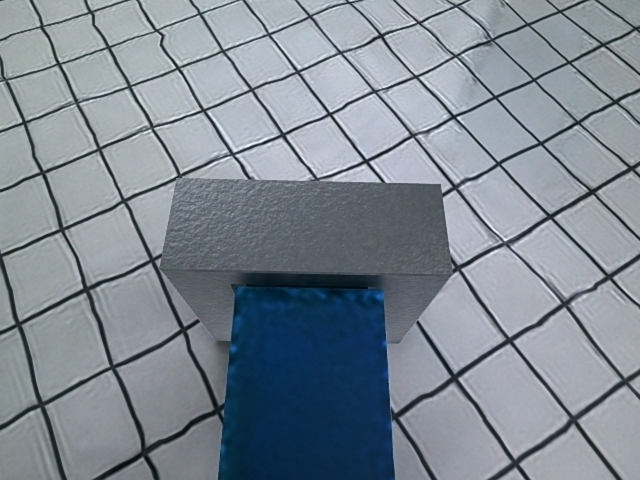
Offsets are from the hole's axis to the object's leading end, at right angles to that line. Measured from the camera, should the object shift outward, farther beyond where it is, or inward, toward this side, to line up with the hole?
Outward

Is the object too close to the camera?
Yes.

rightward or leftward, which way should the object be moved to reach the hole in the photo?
leftward
